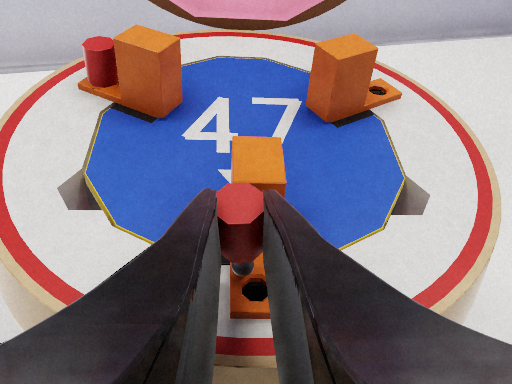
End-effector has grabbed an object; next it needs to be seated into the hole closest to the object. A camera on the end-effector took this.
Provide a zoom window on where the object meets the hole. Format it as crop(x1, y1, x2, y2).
crop(170, 190, 320, 340)
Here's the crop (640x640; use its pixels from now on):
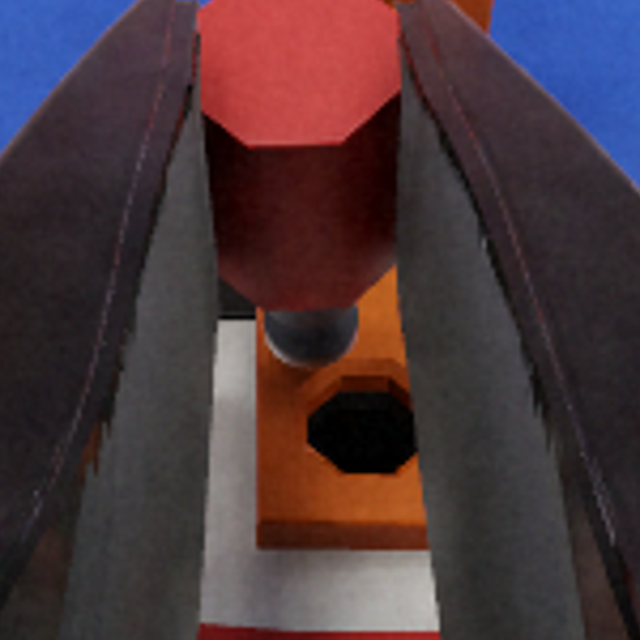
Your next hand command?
Swing the object's top 4.2° to the right and 8.7° further from the camera, pivoting on its lower end. Move the object 3.7 mm to the right and 3.6 mm nearer to the camera. Then slide it straight in.
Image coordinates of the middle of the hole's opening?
(365,416)
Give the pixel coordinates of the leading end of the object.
(313,355)
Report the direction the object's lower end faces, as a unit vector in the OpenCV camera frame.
[0.02, 0.63, 0.77]
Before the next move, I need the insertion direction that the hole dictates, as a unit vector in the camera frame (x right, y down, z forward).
[-0.07, 0.74, 0.67]
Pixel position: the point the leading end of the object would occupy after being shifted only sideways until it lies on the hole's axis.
(367,405)
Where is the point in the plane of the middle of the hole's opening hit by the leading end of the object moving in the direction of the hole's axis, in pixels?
(312,366)
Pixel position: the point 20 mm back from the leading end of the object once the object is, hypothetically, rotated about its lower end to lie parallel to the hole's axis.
(330,138)
